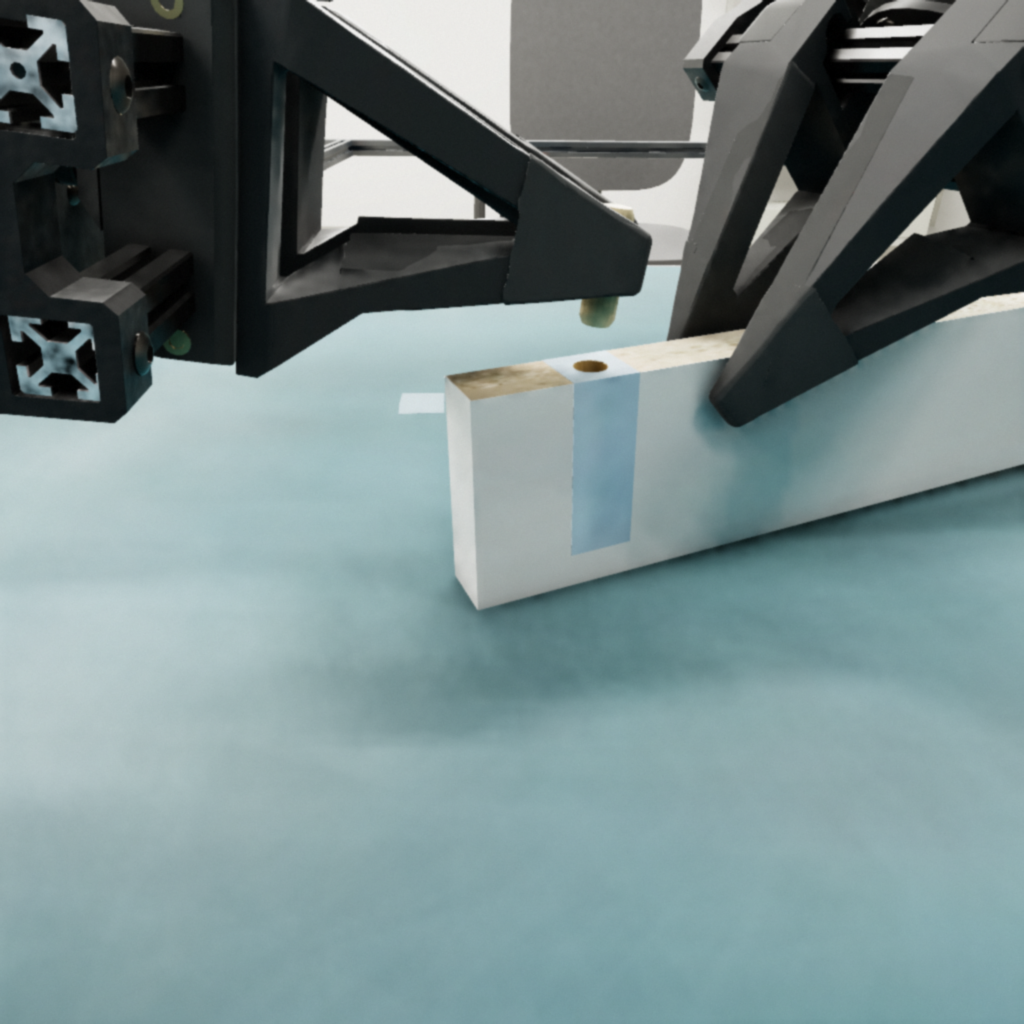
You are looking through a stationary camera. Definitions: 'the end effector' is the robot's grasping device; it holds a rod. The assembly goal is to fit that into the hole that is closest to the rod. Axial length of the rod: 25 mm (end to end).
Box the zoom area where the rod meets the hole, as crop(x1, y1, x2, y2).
crop(440, 130, 690, 380)
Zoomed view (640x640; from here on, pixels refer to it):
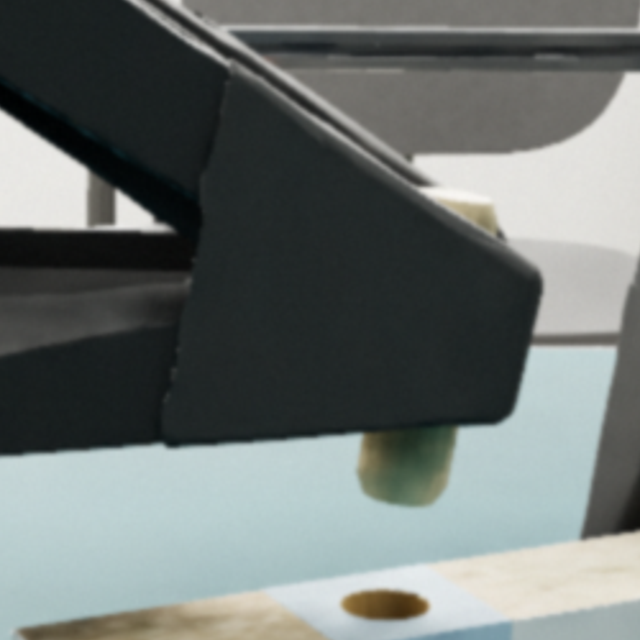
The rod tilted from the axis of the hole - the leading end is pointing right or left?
left
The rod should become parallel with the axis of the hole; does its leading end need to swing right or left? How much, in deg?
right, 7°
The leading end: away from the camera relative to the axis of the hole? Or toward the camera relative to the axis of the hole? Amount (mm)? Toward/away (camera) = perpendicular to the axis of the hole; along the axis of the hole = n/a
away, 1 mm
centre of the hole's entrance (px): (385, 605)
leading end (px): (398, 495)
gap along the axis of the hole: 10 mm
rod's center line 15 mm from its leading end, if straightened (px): (409, 317)
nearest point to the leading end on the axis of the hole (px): (391, 497)
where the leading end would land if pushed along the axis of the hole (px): (392, 602)
